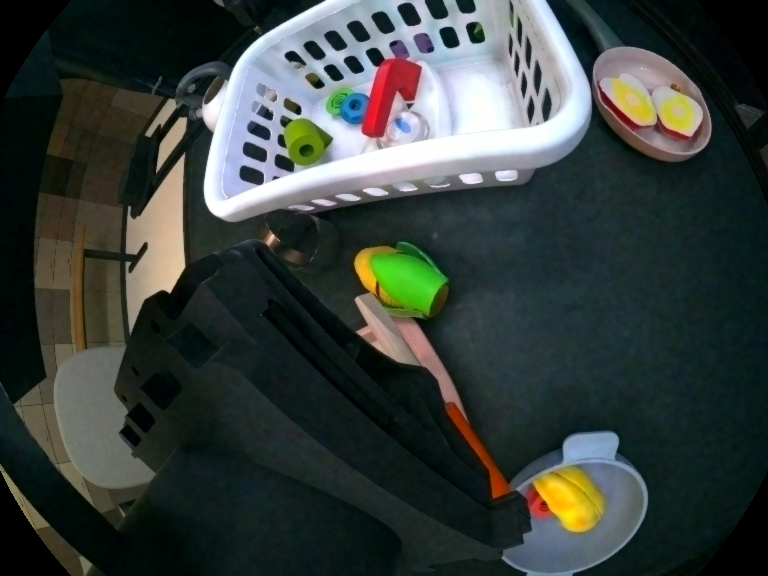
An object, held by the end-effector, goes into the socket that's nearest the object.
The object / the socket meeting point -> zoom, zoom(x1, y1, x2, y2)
zoom(160, 70, 480, 390)
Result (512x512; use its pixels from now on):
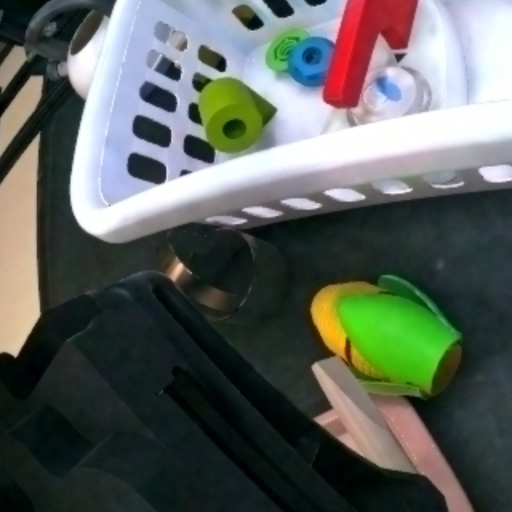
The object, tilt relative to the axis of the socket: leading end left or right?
Left
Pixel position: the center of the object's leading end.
[324, 360]
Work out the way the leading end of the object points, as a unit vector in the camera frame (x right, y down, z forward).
[-0.54, -0.83, 0.18]
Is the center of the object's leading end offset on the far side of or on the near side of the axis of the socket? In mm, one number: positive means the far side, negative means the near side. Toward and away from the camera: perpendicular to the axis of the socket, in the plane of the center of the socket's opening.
+2.0
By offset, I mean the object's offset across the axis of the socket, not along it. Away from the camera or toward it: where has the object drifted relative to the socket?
Away from it
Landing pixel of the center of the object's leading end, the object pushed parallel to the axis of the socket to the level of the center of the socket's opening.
[236, 131]
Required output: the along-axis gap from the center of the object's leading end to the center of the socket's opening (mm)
156.5
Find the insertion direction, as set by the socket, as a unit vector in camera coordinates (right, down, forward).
[-0.36, -0.80, 0.49]
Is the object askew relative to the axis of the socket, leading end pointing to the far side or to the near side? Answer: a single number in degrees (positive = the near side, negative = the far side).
+18
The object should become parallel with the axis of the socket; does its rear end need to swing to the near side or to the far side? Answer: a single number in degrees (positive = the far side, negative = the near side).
-18
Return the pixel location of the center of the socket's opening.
[234, 129]
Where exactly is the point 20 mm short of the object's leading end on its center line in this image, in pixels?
[356, 410]
